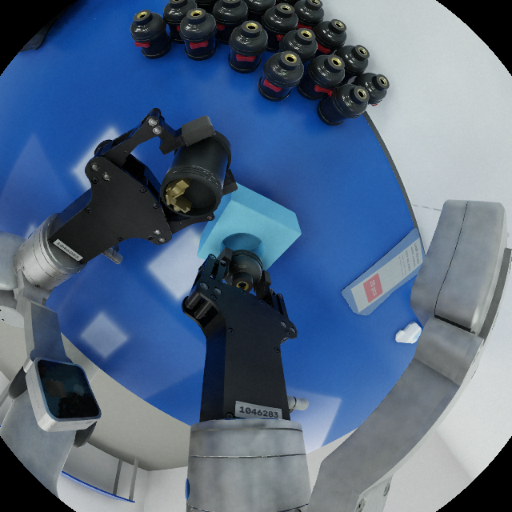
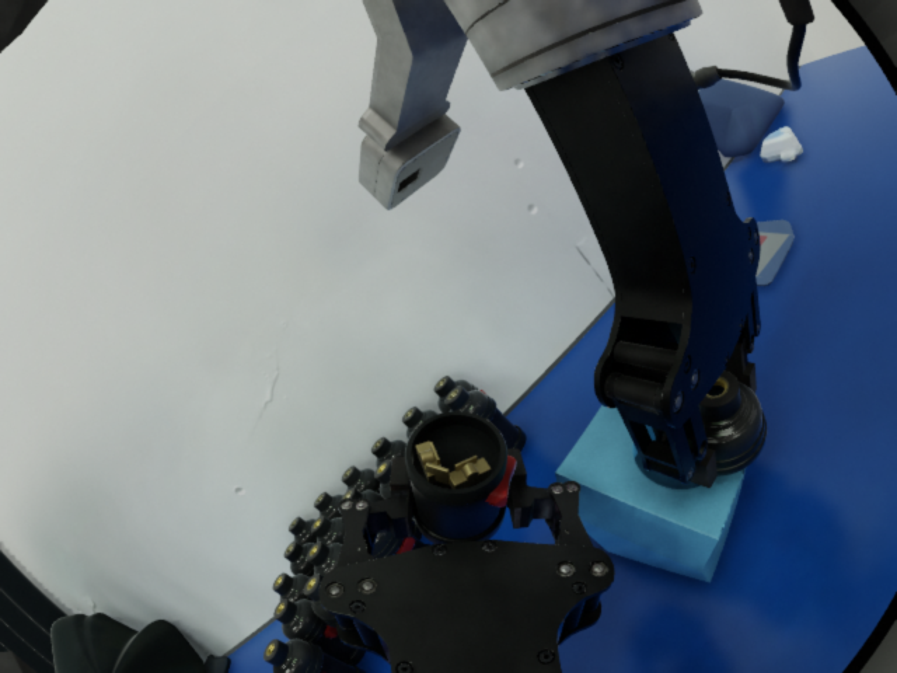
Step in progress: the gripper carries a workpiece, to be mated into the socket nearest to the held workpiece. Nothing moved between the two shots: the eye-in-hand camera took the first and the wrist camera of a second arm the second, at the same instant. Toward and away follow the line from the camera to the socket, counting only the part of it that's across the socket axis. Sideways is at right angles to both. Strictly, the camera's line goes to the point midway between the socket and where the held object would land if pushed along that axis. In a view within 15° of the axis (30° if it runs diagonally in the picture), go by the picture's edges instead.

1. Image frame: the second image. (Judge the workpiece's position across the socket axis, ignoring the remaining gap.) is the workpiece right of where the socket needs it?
yes
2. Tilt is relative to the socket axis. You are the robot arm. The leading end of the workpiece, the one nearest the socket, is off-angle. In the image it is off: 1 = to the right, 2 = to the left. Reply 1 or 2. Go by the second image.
1
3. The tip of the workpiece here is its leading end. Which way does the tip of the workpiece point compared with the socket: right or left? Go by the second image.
Right
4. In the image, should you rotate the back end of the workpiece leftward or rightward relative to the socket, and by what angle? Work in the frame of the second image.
Rightward, 14°
